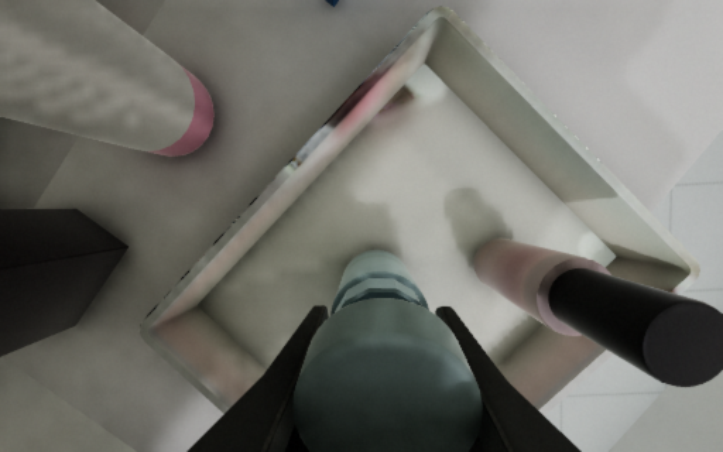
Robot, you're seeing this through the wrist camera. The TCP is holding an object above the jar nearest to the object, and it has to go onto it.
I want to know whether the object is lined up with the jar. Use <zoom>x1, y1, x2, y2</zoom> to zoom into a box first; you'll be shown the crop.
<zoom>260, 142, 570, 452</zoom>
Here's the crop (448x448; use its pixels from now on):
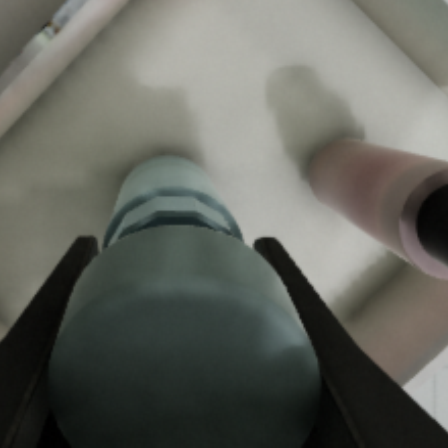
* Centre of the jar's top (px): [176, 283]
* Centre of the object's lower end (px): [178, 321]
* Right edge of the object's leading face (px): [290, 314]
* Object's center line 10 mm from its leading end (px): [180, 366]
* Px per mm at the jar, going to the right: 4.2
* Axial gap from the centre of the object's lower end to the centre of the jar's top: 19.2 mm
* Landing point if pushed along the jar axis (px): [173, 274]

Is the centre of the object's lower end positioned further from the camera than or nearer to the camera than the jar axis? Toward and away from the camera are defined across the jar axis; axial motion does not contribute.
Nearer

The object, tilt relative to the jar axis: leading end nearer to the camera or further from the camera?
Nearer
